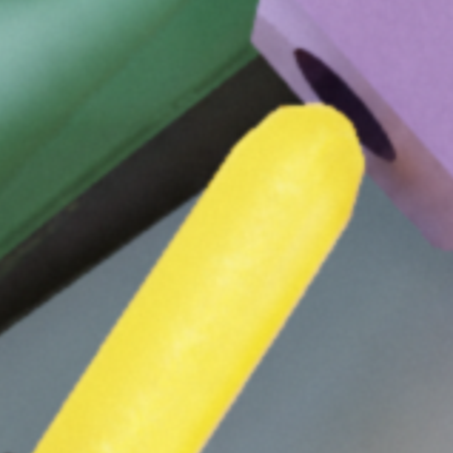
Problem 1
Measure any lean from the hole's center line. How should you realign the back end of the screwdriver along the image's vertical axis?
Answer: Tilt it up
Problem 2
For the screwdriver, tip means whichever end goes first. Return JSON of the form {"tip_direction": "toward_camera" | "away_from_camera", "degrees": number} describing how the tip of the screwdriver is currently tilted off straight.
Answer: {"tip_direction": "away_from_camera", "degrees": 10}
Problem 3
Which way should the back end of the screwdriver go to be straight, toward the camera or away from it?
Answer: Away from the camera, by 10°.
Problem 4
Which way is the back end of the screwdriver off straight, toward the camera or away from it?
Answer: Toward the camera, by 10°.
